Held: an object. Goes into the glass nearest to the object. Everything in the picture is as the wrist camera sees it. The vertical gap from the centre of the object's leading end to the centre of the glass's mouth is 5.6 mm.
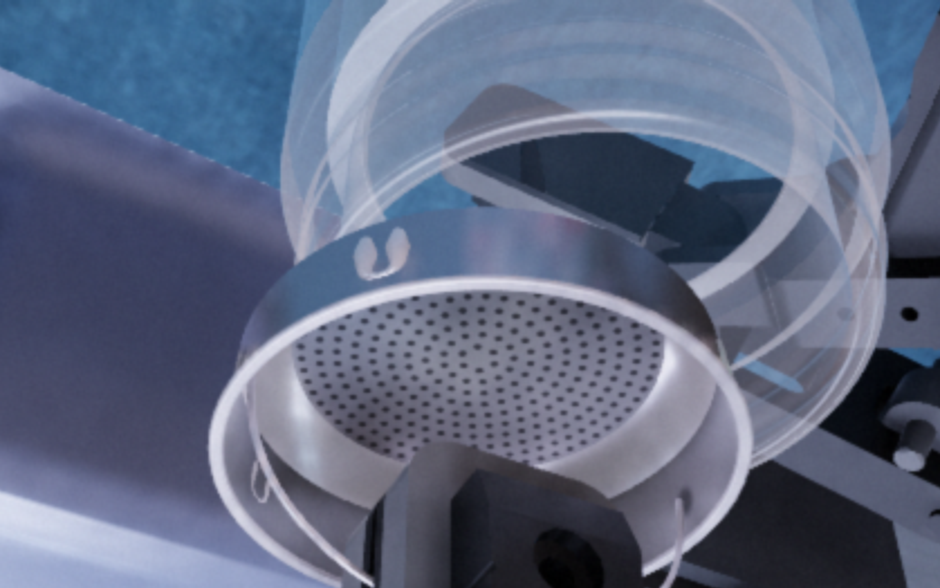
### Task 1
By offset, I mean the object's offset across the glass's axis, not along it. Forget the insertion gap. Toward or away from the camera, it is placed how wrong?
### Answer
Too much toward the camera

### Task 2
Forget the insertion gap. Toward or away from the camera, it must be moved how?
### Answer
Away from the camera

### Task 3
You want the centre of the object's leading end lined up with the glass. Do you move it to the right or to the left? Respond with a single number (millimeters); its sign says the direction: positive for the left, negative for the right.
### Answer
-11

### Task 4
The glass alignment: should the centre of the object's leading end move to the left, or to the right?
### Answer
right

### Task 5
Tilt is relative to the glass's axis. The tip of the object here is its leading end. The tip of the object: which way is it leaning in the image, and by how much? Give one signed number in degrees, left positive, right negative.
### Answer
2°
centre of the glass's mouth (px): (588, 345)
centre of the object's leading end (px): (478, 357)
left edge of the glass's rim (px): (329, 351)
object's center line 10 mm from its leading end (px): (479, 434)
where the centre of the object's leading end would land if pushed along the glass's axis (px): (478, 317)
